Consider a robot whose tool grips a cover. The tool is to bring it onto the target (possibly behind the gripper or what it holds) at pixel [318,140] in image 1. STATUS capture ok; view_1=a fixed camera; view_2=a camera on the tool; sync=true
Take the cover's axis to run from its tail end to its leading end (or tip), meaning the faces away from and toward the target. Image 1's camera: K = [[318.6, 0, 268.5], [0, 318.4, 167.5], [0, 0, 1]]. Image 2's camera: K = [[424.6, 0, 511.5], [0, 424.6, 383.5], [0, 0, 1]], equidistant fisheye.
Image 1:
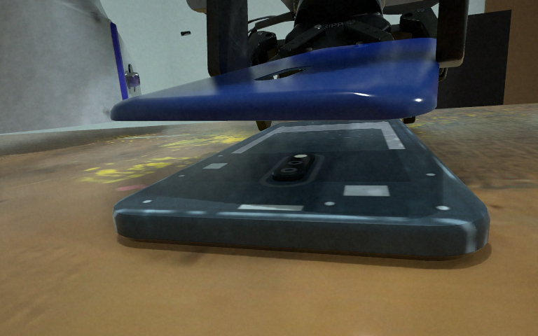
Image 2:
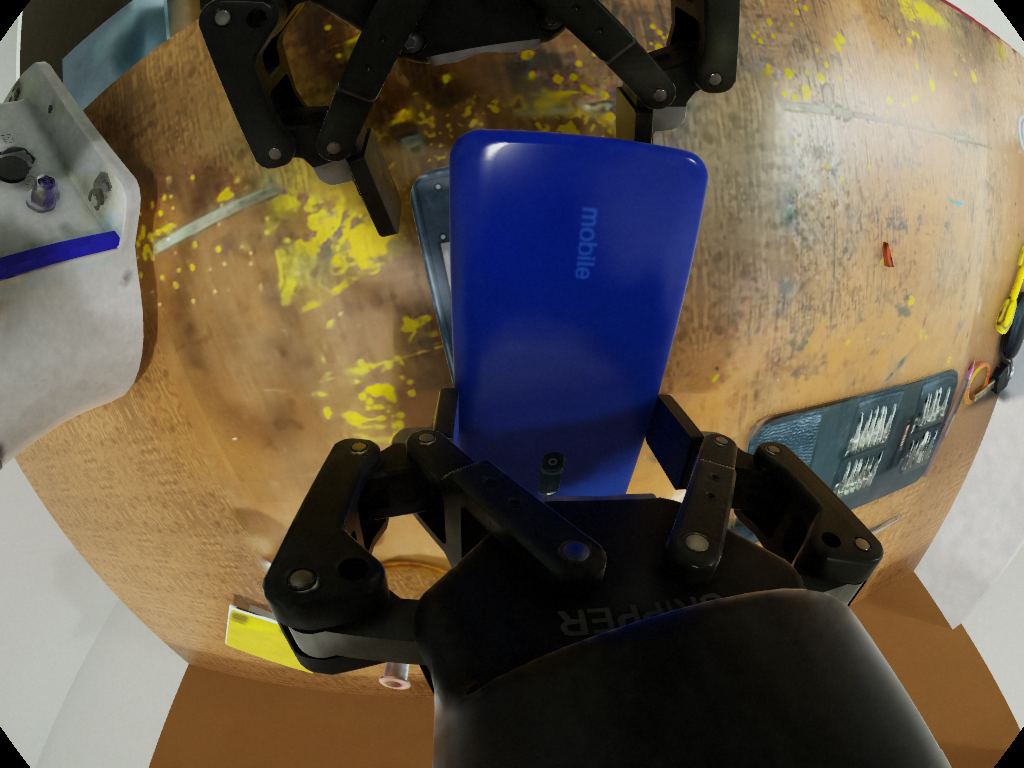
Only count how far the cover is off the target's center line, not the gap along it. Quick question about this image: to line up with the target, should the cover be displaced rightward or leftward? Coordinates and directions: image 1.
It should be displaced leftward.

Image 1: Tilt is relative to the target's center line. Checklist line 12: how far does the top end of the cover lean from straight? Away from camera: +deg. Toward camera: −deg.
-8.3°

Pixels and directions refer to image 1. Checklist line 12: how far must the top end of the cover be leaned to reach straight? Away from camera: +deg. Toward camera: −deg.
8.3°

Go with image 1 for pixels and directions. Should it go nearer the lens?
Yes

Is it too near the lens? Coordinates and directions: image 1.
No
